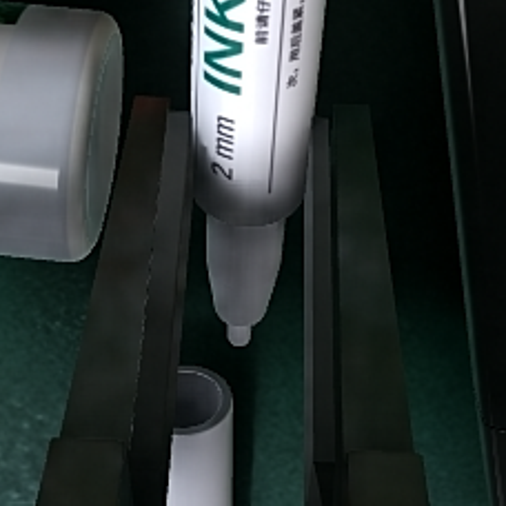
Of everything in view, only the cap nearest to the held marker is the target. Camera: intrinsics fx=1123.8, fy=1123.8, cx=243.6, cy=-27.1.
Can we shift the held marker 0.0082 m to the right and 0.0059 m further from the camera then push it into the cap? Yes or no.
No. That move goes the wrong way. Tilt the held marker's rear end 2° to the left and 12° further from the camera, pivoting on its leading end. Shift the held marker 0.0082 m to the left and 0.0059 m further from the camera. Then slide it straight in.
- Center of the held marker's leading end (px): (238, 341)
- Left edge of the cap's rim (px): (147, 400)
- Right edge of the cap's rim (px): (221, 397)
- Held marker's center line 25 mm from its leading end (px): (245, 223)
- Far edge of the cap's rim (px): (184, 372)
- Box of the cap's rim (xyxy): [148, 372, 220, 426]
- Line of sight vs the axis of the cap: 45°
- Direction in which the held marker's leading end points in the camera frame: [-0.04, 0.81, 0.59]
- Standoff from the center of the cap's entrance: 0.0162 m
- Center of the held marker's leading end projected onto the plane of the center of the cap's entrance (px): (239, 426)
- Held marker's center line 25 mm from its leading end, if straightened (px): (237, 196)
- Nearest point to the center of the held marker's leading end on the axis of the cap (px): (181, 315)
